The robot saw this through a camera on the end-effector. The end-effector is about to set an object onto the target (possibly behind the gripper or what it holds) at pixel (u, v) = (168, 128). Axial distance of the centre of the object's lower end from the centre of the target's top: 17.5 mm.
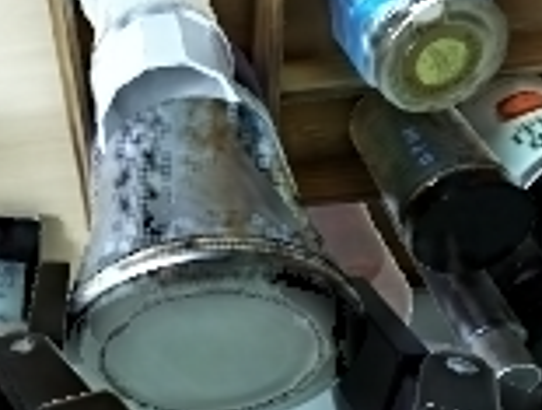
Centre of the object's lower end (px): [187, 169]
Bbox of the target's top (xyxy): [97, 59, 241, 189]
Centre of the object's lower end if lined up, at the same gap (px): [173, 160]
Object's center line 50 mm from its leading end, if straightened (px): [209, 292]
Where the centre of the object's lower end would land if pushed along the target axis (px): [181, 137]
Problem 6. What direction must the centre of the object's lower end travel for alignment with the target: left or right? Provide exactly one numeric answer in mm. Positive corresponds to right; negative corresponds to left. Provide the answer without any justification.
-3.0
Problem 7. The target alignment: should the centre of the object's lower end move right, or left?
Left
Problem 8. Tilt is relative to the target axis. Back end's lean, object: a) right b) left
b
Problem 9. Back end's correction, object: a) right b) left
a
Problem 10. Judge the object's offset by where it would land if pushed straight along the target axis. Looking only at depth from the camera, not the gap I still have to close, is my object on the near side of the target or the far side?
It's on the far side.
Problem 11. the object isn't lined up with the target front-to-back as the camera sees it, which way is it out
back, away from the camera
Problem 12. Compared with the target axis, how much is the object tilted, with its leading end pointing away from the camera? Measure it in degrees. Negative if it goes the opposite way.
-9
